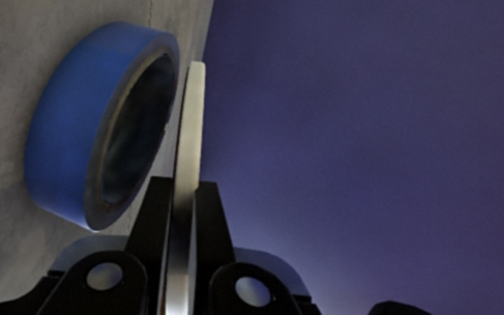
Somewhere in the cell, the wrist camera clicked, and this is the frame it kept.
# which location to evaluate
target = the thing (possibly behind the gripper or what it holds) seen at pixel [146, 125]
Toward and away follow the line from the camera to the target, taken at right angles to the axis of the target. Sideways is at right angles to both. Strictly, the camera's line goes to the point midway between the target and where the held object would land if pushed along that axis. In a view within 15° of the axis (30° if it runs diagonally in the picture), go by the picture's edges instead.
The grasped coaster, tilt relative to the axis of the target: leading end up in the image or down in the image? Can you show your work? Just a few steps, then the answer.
Leading end at (180, 167)
10 mm back along its center line: (201, 169)
If it were straight, that would be at (200, 174)
The difference has a component of 5.0 px up in the image
At about 2.24 px/mm, that's 5.0 / 2.24 = 2.2 mm
Its tail end leans asin(2.2 / 10) = 13° that way, so its leading end points down in the image
=> down
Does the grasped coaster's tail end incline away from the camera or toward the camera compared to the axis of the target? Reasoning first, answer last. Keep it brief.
If it were straight, the grasped coaster would be seen about 83° from end-on
It's seen about 87° from end-on
Its tail end leans 87 - 83 = 4° away from the camera, so its leading end points toward the camera
=> away
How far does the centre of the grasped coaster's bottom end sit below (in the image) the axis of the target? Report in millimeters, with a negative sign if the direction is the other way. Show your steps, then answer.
Leading end at (180, 167), target at (146, 125)
Gap along the axis ≈ 22.1 mm
Pushed straight on, it lands at (139, 152)
Its miss has a component of 27.5 px down in the image
Scale that way ≈ 2.1 px/mm
Offset = 27.5 / 2.1 = 13.1 mm
=> 13.1
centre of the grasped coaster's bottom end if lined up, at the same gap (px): (188, 139)
